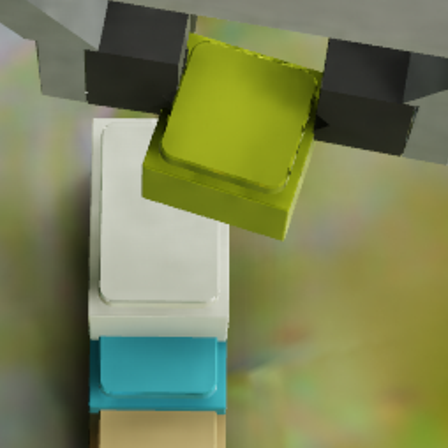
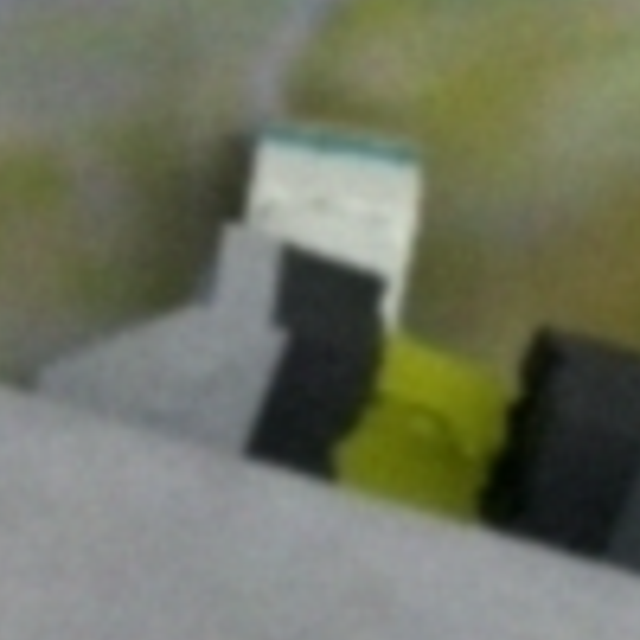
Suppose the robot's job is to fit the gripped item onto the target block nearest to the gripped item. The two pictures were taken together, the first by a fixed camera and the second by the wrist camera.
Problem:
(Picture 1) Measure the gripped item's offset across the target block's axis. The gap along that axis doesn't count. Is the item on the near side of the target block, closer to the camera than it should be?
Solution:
No
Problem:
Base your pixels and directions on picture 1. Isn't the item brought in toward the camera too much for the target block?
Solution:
No
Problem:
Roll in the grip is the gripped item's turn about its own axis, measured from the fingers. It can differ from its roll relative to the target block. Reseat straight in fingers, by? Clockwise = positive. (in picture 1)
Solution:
-7.7°
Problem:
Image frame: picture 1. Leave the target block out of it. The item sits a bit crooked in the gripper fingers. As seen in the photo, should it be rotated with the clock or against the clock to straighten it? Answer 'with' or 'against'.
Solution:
against
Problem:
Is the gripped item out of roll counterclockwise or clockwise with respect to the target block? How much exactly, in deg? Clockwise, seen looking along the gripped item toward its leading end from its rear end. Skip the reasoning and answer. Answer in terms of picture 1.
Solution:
clockwise, 17.4°
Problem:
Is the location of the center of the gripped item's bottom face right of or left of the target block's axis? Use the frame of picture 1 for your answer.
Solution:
right
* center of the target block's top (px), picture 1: [159, 210]
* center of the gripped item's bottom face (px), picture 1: [234, 153]
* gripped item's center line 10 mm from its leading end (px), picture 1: [238, 118]
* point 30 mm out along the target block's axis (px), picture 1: [160, 113]
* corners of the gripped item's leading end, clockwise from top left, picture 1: [186, 66], [326, 109], [283, 242], [140, 197]
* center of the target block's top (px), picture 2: [312, 317]
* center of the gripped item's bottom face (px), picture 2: [391, 418]
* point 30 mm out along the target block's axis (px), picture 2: [292, 503]
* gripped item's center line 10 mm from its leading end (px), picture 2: [389, 483]
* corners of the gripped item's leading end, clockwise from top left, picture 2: [353, 312], [511, 384], [428, 519], [272, 451]
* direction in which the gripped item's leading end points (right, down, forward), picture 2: [-0.04, -0.32, 0.95]
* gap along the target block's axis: 1.64 cm
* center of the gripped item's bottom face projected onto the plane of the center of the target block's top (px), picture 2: [395, 322]
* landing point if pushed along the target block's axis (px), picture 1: [229, 204]
